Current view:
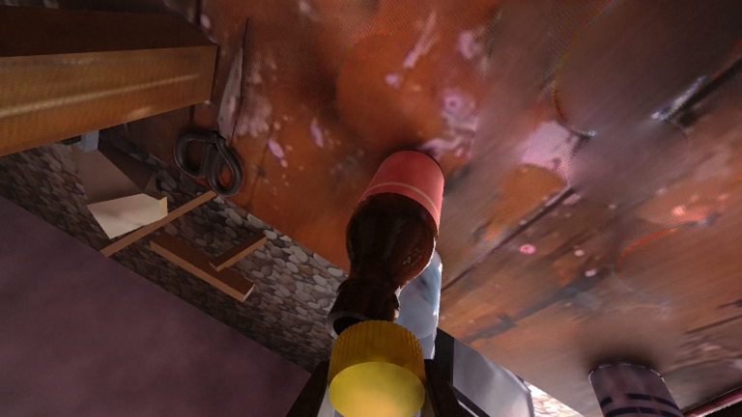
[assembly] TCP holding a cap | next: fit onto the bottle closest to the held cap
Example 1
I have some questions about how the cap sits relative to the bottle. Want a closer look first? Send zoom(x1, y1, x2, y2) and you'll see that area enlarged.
zoom(280, 197, 500, 417)
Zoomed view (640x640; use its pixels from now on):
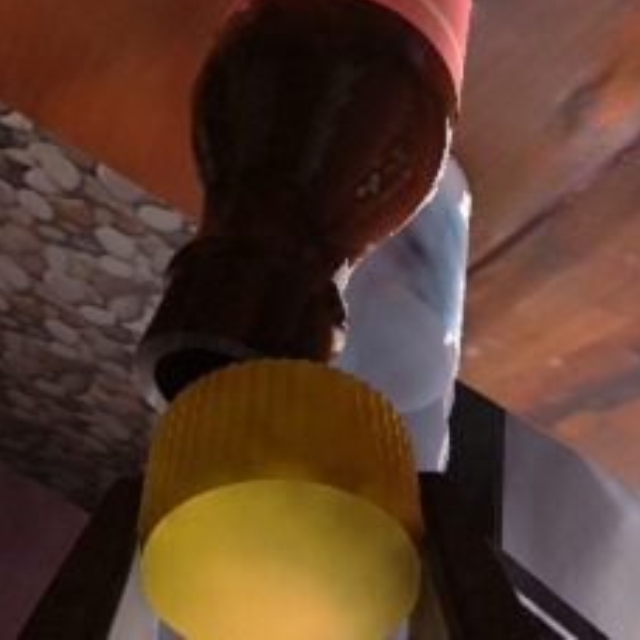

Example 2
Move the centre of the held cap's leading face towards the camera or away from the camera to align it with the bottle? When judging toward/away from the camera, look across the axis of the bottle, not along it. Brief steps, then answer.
Leading end at [281, 457], bottle at [222, 396]
Gap along the axis ≈ 5.3 mm
Pushed straight on, it lands at [292, 415]
Its miss has a component of 6.8 px towards the camera
Scale that way ≈ 4.17 px/mm
Offset = 6.8 / 4.17 = 1.6 mm
=> Away

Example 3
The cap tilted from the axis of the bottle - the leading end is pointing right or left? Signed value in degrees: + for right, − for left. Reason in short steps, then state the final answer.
Leading end at [281, 457]
10 mm back along its center line: [280, 540]
If it were straight, that would be at [257, 546]
The difference has a component of 19.4 px right
At about 9.43 px/mm, that's 19.4 / 9.43 = 2.1 mm
Its back end leans asin(2.1 / 10) = 12° that way, so its leading end points left
=> -12

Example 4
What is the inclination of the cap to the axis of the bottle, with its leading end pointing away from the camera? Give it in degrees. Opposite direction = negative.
14
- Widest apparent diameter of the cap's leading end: 261 px
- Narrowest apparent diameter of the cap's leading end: 187 px
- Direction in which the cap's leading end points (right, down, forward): [0.03, -0.38, 0.93]
